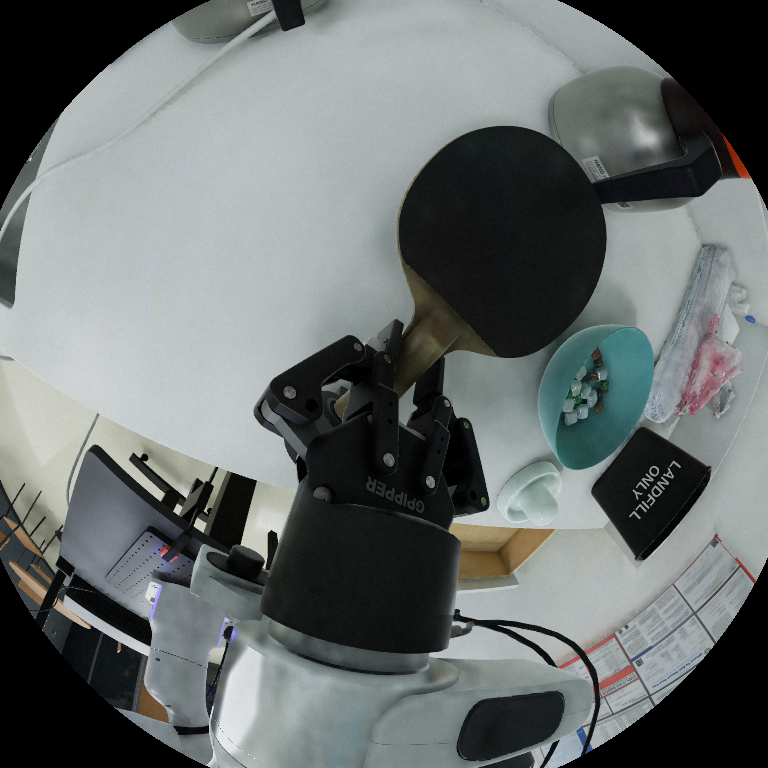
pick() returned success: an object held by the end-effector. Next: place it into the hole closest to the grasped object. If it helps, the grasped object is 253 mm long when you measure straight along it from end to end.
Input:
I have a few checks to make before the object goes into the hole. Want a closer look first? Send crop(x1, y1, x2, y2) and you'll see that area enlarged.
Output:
crop(260, 310, 480, 530)
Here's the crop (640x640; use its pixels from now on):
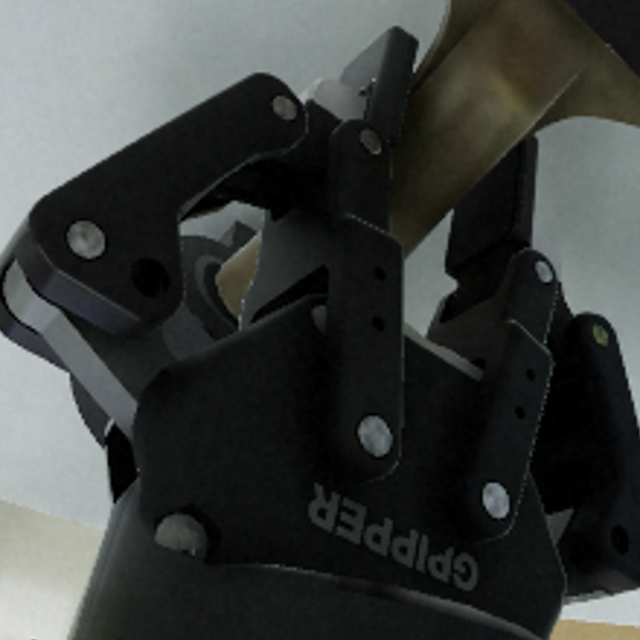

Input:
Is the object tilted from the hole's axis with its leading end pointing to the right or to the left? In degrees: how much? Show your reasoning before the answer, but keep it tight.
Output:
Leading end at (267, 318)
50 mm back along its center line: (406, 169)
If it were straight, that would be at (408, 168)
The difference has a component of 0.8 px to the left
At about 4.4 px/mm, that's 0.8 / 4.4 = 0.2 mm
Its back end leans asin(0.2 / 50) = 0° that way
Answer: 0 deg

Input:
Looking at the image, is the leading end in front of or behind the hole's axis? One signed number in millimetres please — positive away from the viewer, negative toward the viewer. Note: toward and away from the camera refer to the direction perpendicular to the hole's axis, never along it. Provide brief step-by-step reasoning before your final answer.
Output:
Leading end at (267, 318), hole at (261, 315)
Gap along the axis ≈ 3.6 mm
Pushed straight in, it lands at (258, 327)
Its miss has a component of 11.1 px toward the viewer
Scale that way ≈ 1.47 px/mm
Offset = 11.1 / 1.47 = 7.6 mm
Answer: -7.6
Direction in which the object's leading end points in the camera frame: [-0.66, 0.71, 0.26]
